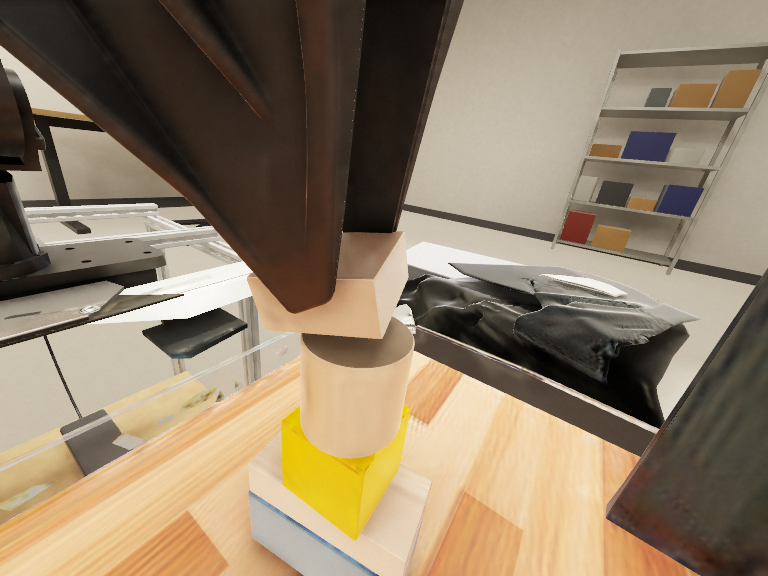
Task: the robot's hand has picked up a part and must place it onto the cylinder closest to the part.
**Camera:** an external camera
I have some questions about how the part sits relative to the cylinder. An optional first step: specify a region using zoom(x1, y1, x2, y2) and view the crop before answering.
zoom(190, 200, 480, 490)
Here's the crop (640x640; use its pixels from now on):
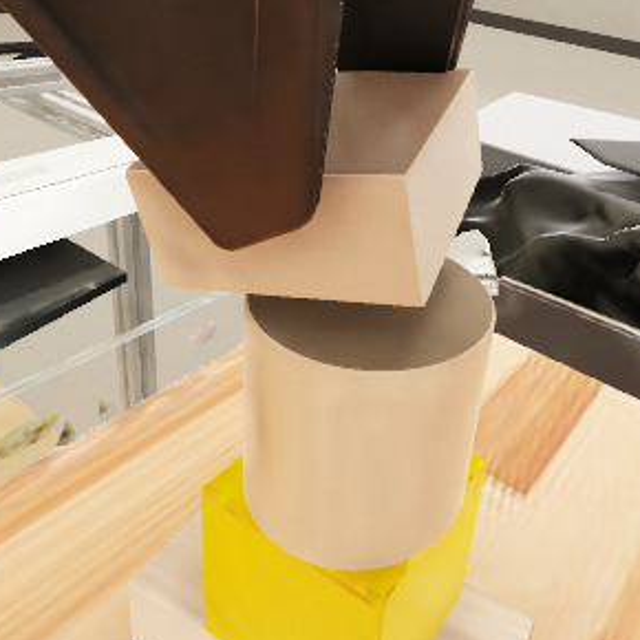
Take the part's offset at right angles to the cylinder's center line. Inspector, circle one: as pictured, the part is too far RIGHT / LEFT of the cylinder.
Left
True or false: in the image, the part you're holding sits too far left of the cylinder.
True
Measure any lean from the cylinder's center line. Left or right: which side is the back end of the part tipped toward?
Left
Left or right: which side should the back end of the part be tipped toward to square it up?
Right
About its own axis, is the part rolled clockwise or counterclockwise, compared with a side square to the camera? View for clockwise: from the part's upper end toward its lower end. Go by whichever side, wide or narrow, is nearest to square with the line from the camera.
clockwise
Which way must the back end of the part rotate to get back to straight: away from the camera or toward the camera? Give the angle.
Away from the camera, 4°
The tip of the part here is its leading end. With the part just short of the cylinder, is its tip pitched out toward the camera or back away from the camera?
Back away from the camera
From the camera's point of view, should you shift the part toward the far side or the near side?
The near side
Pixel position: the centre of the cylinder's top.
(372, 293)
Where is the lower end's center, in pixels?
(340, 224)
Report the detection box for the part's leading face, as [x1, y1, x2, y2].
[163, 168, 483, 311]
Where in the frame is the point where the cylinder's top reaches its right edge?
(496, 301)
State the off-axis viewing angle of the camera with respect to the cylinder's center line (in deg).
58
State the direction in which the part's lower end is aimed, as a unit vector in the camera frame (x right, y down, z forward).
[0.11, 0.88, 0.46]
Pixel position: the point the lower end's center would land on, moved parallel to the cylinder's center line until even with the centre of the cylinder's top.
(336, 282)
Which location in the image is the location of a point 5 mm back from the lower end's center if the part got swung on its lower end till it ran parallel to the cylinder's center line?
(342, 186)
